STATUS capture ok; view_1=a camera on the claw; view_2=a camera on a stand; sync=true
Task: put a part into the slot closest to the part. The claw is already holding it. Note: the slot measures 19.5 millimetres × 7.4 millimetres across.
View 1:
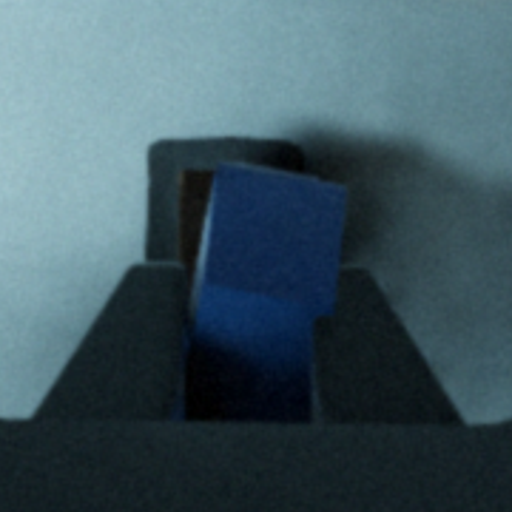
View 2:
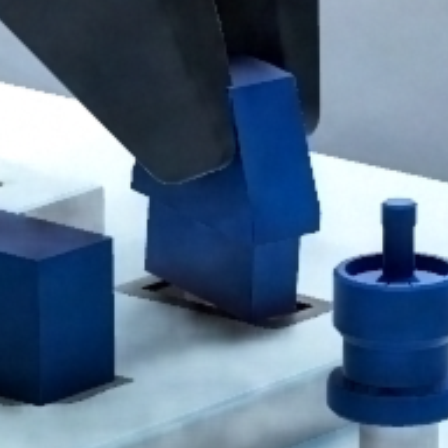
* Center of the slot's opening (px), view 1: x=223, y=287
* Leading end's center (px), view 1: x=254, y=282
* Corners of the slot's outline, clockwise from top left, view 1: x=177, y=168, x=272, y=169, x=269, y=404, x=176, y=402
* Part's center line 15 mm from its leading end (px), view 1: x=254, y=328
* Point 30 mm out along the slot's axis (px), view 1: x=211, y=426
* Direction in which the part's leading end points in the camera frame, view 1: [0.09, -0.15, 0.98]
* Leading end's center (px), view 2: x=219, y=291
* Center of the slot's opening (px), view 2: x=227, y=297
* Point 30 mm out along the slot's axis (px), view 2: x=226, y=33
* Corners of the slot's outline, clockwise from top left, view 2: x=138, y=288, x=182, y=273, x=316, y=305, x=273, y=321
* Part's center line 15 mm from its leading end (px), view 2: x=227, y=163
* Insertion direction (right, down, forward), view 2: [0.01, 0.96, 0.28]
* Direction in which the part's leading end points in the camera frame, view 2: [-0.04, 0.94, 0.35]
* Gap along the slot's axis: 1 mm
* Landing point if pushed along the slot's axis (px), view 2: x=219, y=303
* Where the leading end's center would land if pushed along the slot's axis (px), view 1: x=254, y=277
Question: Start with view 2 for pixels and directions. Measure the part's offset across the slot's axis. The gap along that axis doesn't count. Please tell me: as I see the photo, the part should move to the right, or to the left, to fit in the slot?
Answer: To the right
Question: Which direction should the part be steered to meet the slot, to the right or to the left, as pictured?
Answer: It should be steered to the right.
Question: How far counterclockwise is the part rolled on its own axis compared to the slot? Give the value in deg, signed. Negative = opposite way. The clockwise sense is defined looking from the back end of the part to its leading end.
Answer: -11
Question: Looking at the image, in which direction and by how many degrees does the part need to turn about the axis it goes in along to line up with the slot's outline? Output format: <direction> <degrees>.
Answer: counterclockwise 11
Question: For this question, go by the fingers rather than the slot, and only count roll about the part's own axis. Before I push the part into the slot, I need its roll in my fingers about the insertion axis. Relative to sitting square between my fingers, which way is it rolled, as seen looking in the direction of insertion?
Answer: Clockwise
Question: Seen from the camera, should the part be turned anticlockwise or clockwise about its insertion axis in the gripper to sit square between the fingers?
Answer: Anticlockwise
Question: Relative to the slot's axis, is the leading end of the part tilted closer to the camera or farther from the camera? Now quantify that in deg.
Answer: 4° farther
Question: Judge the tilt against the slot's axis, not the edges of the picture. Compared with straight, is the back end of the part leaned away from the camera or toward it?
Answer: Toward the camera
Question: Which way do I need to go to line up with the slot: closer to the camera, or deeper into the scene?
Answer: Deeper into the scene.
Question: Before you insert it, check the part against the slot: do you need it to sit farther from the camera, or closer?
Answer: Farther
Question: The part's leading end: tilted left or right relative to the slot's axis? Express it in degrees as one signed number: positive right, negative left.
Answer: -3
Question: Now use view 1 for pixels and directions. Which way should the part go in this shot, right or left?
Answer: It should go left.
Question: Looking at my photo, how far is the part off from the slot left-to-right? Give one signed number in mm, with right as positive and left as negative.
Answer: +2 mm
